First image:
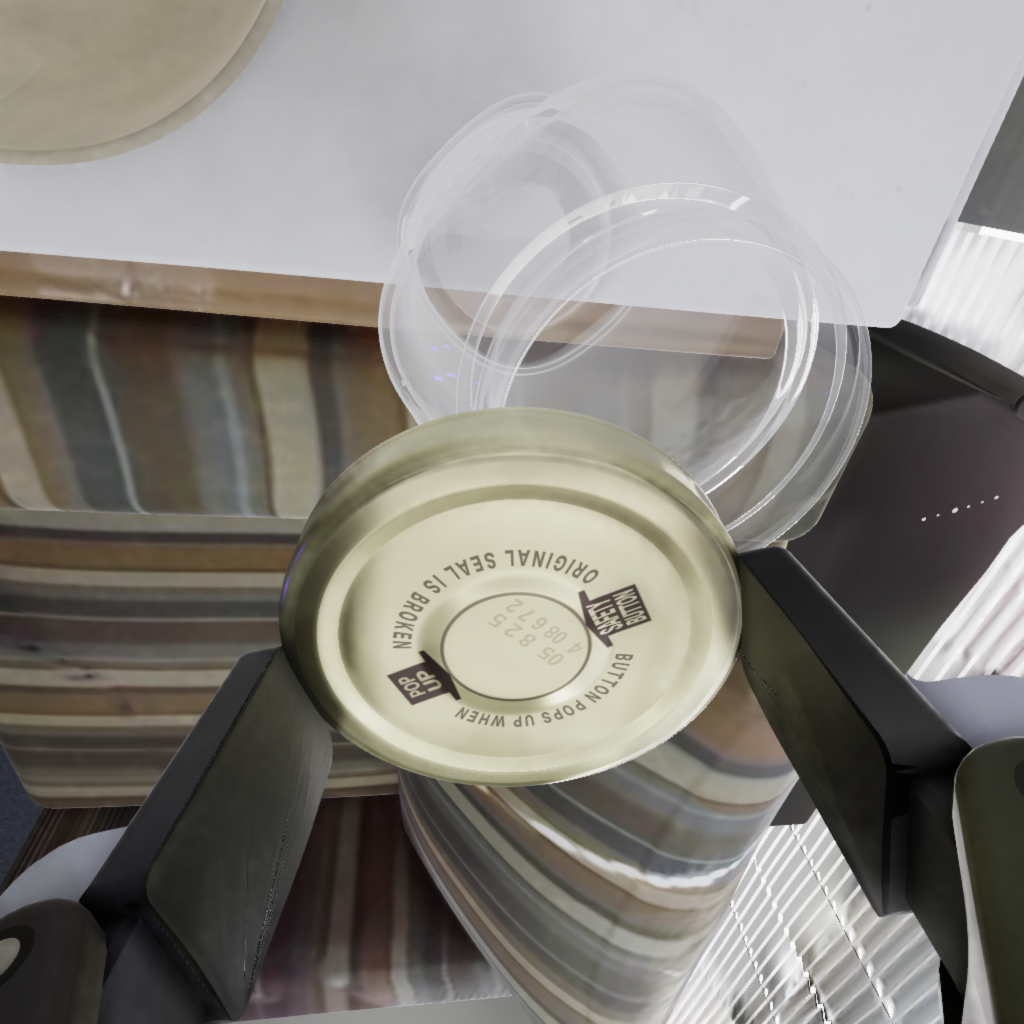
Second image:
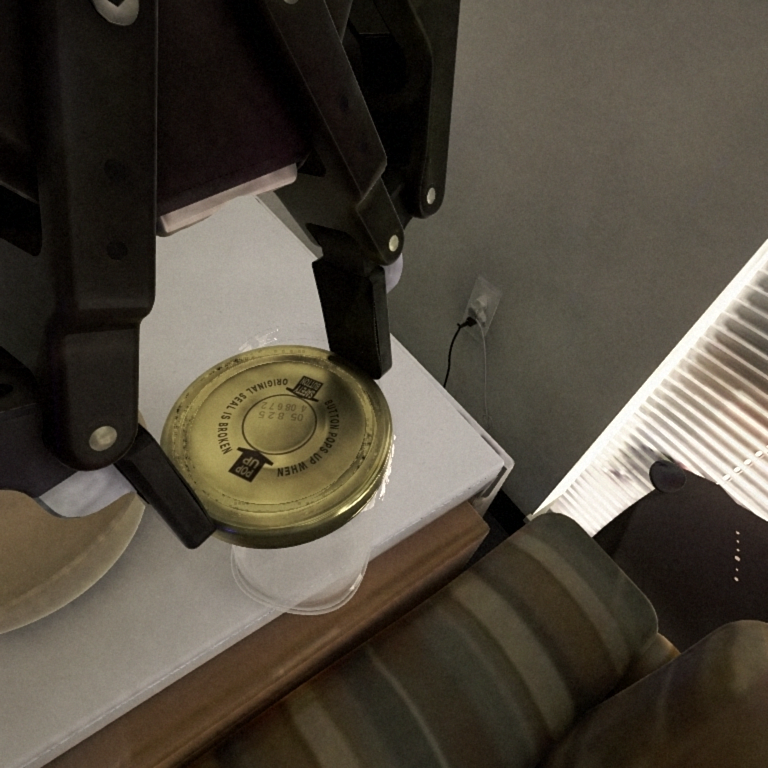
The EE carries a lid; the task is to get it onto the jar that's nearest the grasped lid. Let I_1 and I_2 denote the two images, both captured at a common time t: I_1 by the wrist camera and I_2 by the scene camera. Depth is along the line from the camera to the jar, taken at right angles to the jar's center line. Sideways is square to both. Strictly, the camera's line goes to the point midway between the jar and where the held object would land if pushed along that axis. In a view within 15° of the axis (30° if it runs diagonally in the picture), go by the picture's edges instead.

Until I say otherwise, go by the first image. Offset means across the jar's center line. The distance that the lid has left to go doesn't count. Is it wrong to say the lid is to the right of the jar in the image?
Yes

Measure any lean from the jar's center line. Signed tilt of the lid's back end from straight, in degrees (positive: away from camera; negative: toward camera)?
-2.4°

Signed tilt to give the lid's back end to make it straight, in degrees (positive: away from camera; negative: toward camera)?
+2.4°

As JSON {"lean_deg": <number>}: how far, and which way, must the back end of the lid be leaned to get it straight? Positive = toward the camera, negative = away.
{"lean_deg": -2.4}

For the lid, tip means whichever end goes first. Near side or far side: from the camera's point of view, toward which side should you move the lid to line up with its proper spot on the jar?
Near side

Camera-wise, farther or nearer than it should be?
Farther

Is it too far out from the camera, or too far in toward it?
Too far out from the camera, 14 mm.

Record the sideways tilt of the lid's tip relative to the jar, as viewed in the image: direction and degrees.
Right, 4.5°
